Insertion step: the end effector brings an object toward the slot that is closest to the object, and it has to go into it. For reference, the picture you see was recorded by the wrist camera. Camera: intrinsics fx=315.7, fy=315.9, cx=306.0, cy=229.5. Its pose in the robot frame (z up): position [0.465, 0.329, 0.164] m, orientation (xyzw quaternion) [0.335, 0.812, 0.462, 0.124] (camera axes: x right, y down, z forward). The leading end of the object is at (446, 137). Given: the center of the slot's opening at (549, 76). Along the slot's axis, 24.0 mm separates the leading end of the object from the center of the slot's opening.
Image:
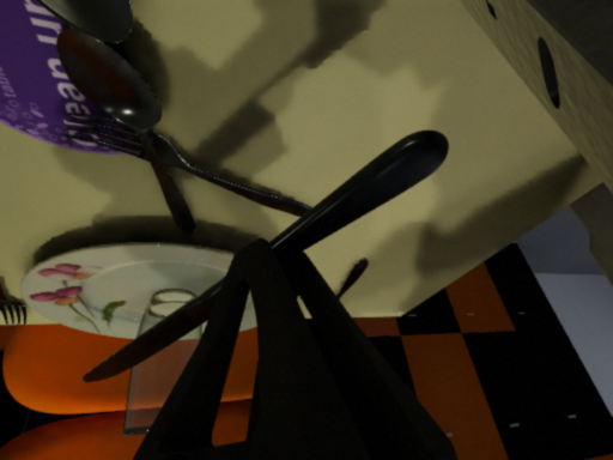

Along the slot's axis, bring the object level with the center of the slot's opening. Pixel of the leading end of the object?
(543, 80)
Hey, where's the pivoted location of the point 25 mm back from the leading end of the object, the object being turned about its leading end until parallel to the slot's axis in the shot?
(370, 182)
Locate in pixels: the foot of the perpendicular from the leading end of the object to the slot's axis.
(445, 138)
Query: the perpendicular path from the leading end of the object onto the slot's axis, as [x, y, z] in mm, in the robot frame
[0.0, -5.1, 4.4]
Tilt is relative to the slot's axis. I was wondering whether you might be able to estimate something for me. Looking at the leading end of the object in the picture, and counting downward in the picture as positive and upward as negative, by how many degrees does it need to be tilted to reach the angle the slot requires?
+5°
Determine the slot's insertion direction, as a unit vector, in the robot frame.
[-1.00, 0.00, 0.00]
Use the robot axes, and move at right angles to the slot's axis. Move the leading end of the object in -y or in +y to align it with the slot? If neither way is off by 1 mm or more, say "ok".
-y
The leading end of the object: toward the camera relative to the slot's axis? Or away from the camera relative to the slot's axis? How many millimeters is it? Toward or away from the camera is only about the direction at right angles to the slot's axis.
7 mm away
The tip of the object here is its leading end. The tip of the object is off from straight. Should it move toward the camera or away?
toward
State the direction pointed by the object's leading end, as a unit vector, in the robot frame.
[-0.99, 0.02, -0.12]
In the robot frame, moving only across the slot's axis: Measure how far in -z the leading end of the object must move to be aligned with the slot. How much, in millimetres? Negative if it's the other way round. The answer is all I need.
-4
